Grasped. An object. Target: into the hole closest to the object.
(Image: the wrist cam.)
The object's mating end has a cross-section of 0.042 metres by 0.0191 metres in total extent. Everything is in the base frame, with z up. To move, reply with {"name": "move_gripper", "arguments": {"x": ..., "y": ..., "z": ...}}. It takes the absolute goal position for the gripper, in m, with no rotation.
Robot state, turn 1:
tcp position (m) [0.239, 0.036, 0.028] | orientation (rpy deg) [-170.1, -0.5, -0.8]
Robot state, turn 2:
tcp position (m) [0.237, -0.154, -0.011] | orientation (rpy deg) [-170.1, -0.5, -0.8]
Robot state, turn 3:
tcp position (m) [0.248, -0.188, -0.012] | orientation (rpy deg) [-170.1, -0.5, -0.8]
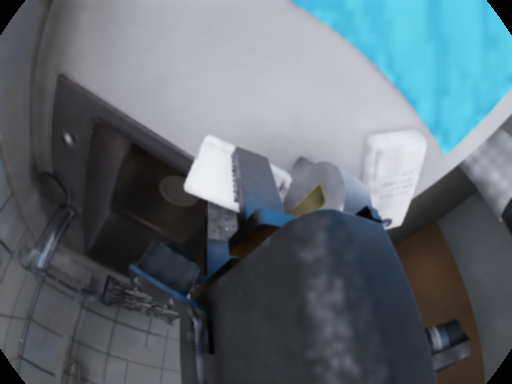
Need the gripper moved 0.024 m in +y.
{"name": "move_gripper", "arguments": {"x": 0.248, "y": -0.164, "z": -0.012}}

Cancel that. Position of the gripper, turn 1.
[0.239, 0.036, 0.028]
